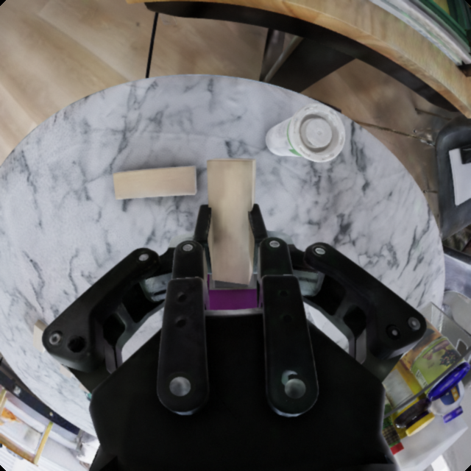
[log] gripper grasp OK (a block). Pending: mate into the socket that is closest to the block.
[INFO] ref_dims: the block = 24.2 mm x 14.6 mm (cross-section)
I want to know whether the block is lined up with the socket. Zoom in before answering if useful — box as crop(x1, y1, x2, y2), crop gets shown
crop(120, 100, 330, 310)
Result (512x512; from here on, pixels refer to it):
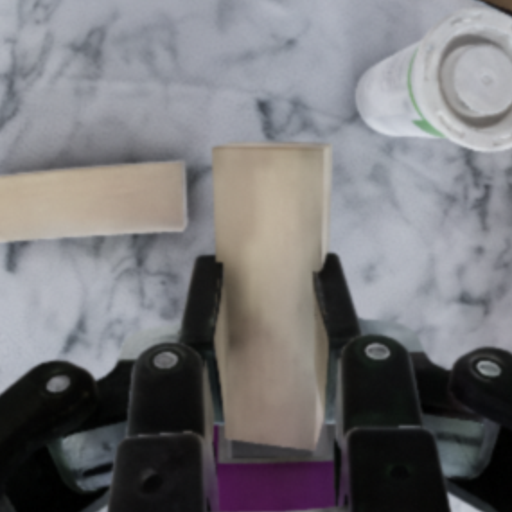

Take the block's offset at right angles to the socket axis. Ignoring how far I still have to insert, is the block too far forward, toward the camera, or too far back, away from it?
It's too far forward.

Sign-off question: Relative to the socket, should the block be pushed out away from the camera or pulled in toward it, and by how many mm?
Out away from the camera, 4 mm

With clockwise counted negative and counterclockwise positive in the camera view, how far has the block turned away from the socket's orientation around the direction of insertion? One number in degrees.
-16°

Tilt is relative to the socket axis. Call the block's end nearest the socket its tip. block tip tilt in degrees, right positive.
3

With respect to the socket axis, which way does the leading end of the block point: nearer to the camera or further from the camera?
Nearer

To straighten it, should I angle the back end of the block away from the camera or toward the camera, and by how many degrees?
Toward the camera, 26 degrees

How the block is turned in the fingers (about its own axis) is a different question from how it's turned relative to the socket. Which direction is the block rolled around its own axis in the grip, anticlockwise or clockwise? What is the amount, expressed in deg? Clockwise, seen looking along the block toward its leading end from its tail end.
Clockwise, 15°

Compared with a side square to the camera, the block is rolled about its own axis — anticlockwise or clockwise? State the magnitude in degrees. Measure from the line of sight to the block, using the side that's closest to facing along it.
Clockwise, 13°
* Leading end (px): (275, 430)
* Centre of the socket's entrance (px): (277, 427)
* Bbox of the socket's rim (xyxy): [227, 399, 329, 458]
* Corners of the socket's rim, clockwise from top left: (227, 401), (323, 399), (329, 455), (227, 458)
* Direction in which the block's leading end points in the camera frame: [0.00, 0.91, 0.41]
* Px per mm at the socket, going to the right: 3.5
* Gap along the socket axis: 5 mm
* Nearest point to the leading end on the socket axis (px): (277, 418)
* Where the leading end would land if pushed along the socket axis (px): (274, 439)
